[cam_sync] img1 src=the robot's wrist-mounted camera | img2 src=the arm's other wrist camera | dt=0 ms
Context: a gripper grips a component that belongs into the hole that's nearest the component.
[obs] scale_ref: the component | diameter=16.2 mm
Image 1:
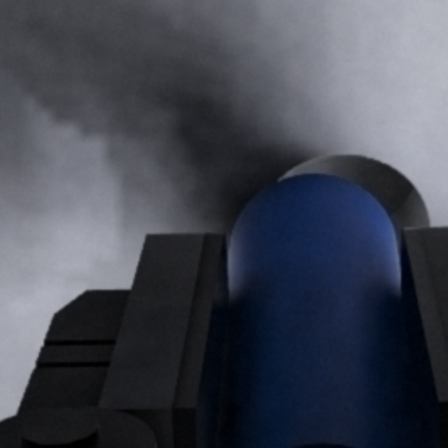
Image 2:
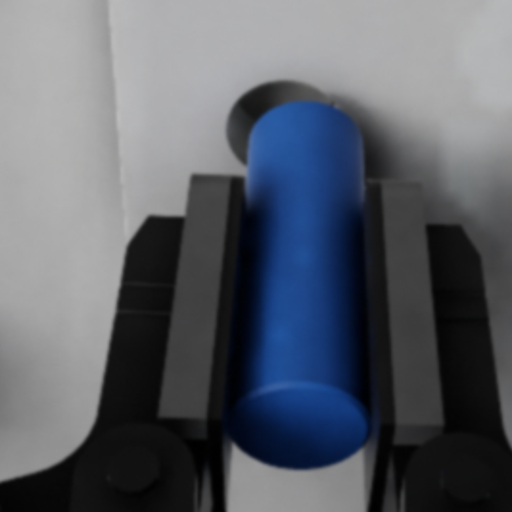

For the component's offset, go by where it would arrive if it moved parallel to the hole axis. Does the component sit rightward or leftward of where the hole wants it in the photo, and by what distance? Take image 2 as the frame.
Rightward, 3.0 mm
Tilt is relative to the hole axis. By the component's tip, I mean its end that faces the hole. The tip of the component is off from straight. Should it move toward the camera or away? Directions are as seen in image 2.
away
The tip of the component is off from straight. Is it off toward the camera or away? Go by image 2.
toward
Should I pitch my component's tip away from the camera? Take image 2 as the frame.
Yes.
